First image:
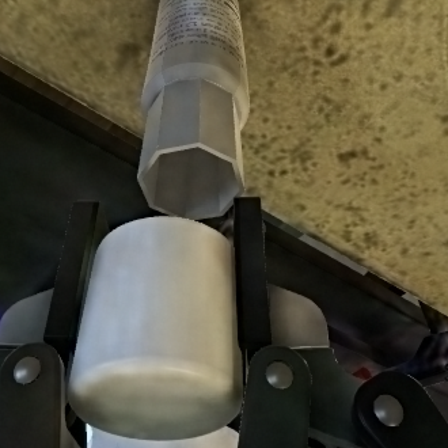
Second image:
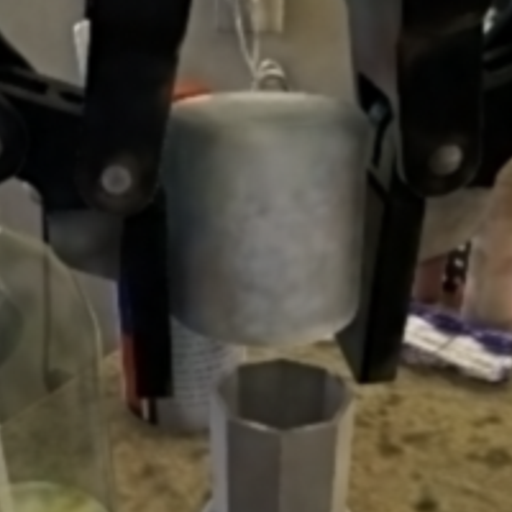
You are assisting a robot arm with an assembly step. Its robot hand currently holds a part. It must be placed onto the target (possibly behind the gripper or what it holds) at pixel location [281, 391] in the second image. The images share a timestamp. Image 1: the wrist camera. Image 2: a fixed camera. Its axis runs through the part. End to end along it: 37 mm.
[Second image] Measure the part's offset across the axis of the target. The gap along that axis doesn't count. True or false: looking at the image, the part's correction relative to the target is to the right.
True

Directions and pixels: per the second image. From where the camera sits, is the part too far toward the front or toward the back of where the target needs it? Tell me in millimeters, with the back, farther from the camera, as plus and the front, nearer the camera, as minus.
-5.4 mm

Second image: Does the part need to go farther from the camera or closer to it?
Farther from the camera, by 5.4 mm.
